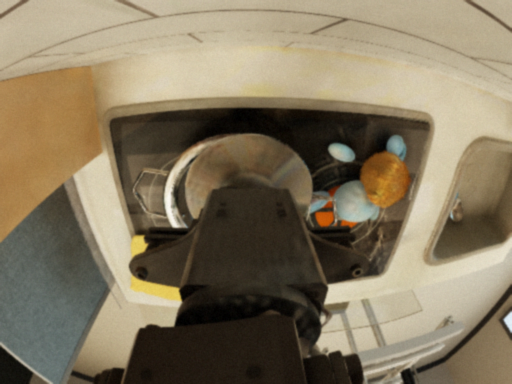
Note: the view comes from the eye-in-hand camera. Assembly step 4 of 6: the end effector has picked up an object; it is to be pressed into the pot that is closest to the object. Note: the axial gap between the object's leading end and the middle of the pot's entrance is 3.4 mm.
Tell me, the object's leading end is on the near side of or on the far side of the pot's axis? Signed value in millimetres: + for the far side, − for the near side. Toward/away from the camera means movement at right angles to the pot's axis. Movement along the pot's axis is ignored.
-12

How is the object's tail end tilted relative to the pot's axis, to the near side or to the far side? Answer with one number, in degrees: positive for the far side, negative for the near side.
0.6

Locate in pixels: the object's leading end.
[248, 196]

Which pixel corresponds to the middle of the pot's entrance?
[236, 208]

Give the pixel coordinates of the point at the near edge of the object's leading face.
[251, 133]

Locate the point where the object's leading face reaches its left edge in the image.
[184, 194]

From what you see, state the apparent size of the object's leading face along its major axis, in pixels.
128 px

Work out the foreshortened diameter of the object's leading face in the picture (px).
111 px

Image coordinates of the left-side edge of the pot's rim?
[172, 206]

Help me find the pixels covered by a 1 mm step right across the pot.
1.5

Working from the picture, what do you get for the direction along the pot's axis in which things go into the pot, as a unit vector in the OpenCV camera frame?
[-0.03, -0.48, 0.87]

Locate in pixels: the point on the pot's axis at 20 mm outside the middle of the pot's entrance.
[234, 226]

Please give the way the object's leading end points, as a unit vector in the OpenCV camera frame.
[-0.03, -0.49, 0.87]

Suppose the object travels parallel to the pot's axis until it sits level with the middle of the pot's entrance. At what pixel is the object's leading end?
[248, 193]
